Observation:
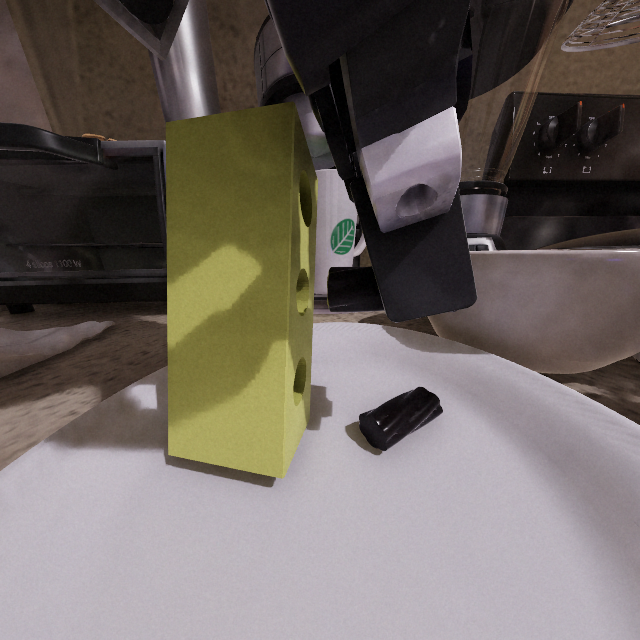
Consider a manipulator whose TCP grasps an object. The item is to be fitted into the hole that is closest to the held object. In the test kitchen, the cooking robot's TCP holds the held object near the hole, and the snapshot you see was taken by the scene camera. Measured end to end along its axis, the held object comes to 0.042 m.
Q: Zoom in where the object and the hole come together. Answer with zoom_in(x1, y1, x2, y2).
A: zoom_in(250, 210, 400, 360)
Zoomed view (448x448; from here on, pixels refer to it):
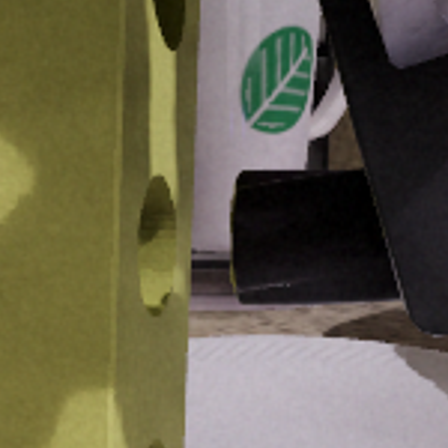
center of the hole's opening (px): (159, 248)
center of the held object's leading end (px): (231, 238)
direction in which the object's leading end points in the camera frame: [-0.97, -0.01, 0.24]

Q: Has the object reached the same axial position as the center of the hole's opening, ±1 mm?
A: no
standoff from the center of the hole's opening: 9.7 mm
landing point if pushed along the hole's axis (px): (156, 237)

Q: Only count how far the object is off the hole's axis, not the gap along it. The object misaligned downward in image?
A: No

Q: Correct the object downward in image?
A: Yes

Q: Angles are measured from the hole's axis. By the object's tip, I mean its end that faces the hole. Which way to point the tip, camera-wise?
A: Toward the camera.

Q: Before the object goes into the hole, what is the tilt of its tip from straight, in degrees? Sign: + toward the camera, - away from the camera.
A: -3°
